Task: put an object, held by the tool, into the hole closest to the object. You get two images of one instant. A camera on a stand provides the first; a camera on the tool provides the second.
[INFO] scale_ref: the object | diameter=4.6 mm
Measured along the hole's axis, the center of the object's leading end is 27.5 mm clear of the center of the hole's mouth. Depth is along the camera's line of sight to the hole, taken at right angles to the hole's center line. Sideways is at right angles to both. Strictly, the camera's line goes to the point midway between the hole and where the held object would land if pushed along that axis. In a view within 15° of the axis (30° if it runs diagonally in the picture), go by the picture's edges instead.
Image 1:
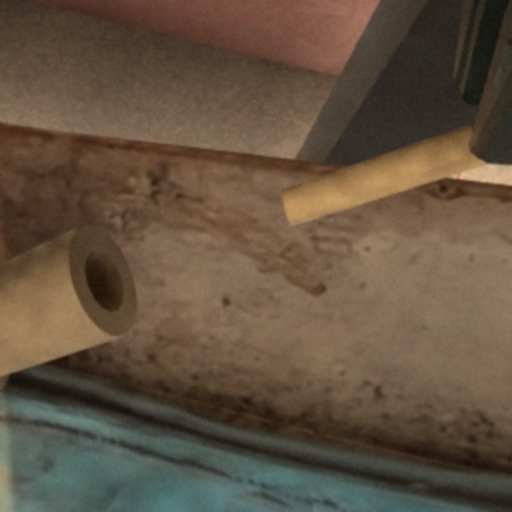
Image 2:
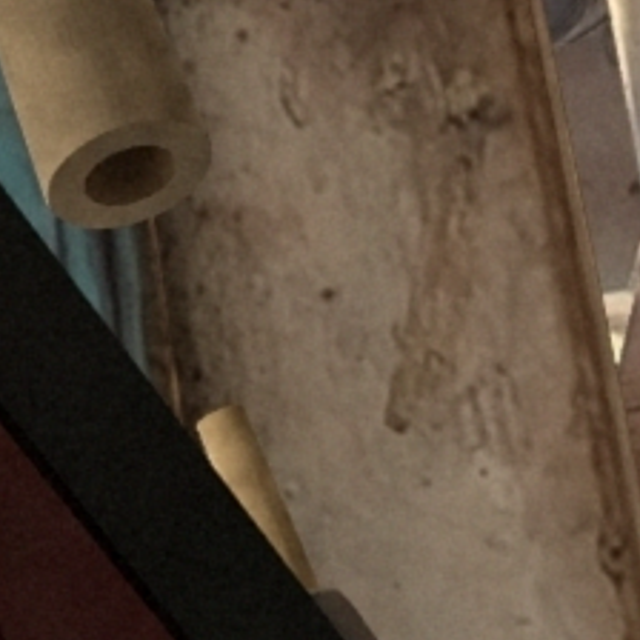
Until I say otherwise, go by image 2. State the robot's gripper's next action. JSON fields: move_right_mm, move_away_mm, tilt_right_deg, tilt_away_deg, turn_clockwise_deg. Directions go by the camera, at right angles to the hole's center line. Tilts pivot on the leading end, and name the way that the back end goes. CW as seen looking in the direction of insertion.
{"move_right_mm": 0.0, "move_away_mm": 0.0, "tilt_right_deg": -2, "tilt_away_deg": -7, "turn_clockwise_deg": 0}
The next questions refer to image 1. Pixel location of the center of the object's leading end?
(287, 207)
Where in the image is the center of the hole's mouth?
(104, 280)
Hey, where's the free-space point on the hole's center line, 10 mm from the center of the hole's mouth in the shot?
(163, 257)
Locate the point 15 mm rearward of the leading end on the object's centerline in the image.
(426, 161)
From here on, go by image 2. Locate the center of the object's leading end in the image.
(221, 416)
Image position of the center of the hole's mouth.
(130, 176)
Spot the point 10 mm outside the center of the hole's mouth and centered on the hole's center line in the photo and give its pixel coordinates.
(161, 258)
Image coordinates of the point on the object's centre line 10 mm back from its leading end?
(263, 520)
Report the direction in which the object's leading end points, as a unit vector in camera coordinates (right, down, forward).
[-0.37, -0.82, 0.43]
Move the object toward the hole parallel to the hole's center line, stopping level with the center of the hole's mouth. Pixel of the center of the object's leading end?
(131, 176)
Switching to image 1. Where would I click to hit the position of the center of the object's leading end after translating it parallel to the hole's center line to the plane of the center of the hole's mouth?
(104, 280)
